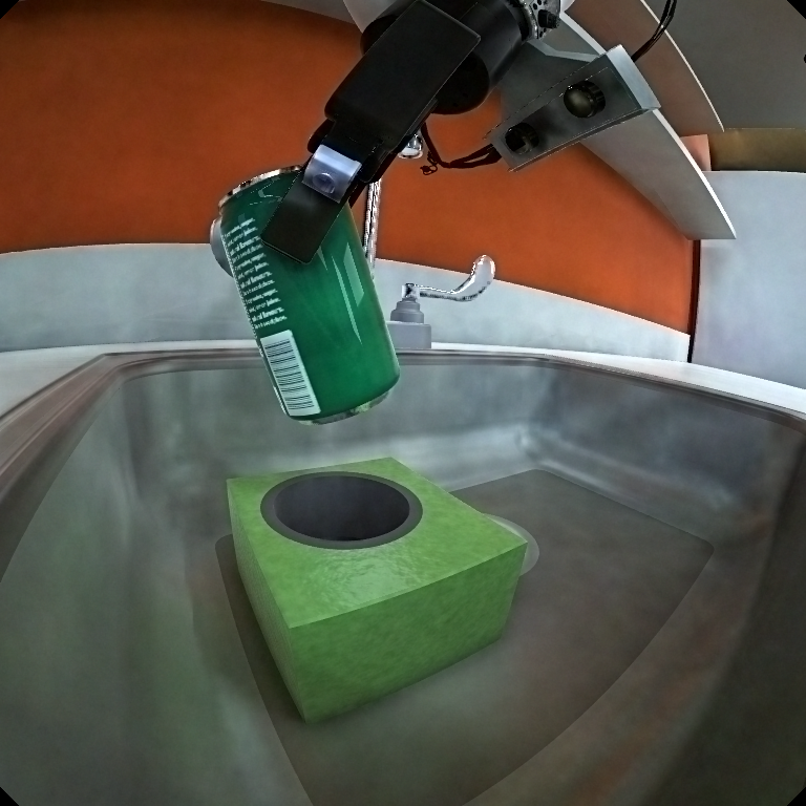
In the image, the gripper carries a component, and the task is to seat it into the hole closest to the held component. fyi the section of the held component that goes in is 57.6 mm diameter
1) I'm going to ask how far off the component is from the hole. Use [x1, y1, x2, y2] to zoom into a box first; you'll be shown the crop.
[130, 180, 620, 670]
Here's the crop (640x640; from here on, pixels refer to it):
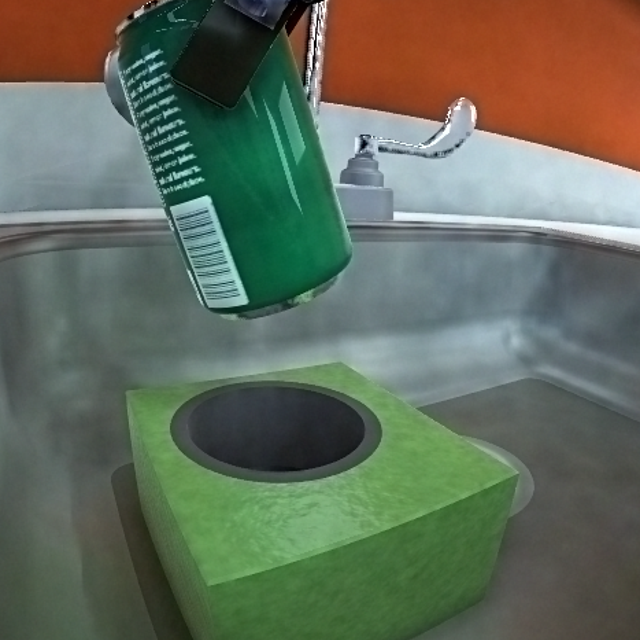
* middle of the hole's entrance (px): (276, 422)
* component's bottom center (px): (281, 289)
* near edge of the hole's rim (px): (275, 471)
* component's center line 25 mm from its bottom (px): (258, 224)
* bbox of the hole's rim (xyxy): [186, 386, 365, 471]
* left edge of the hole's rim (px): (188, 418)
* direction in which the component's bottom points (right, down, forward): [0.28, 0.90, 0.34]
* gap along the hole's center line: 42.5 mm
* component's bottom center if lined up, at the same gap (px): (278, 303)
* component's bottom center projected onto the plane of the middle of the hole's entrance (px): (278, 398)

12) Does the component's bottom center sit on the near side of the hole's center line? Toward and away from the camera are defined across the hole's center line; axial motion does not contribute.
no

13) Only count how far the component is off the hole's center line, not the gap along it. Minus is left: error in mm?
0.8 mm

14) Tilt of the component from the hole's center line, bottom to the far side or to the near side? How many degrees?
5 degrees to the far side

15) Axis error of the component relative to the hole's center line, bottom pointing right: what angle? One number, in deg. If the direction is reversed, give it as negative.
21

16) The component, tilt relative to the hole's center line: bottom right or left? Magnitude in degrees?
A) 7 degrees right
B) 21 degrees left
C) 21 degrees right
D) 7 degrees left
C
